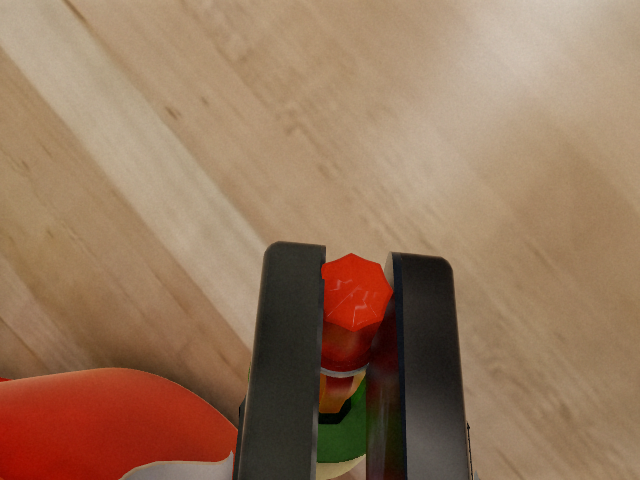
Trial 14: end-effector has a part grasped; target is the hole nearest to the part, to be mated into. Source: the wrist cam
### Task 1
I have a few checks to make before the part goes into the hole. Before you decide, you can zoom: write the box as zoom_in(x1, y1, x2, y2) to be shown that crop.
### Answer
zoom_in(220, 260, 420, 460)
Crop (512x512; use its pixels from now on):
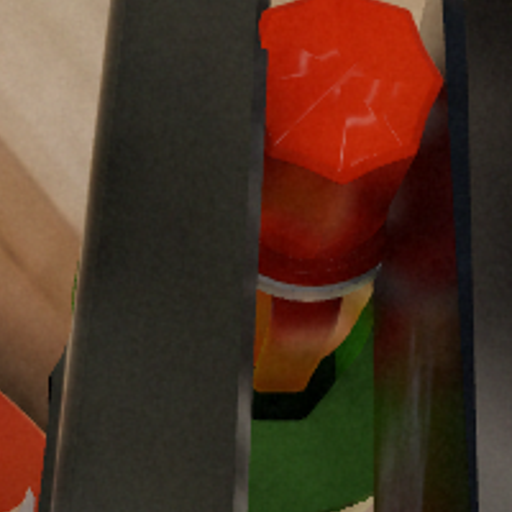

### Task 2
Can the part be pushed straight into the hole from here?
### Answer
Yes. It's lined up and straight, so push it straight in.
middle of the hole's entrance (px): (276, 307)
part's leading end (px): (277, 296)
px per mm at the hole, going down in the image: 14.8
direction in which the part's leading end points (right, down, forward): [-0.04, 0.33, 0.94]
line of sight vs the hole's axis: 11.0°

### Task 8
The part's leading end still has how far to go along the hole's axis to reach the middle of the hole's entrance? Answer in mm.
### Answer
Hard to tell when looking along the axis: roughly 0 to 15 mm. A side view would settle it.
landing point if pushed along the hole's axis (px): (275, 304)
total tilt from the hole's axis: 1.9°
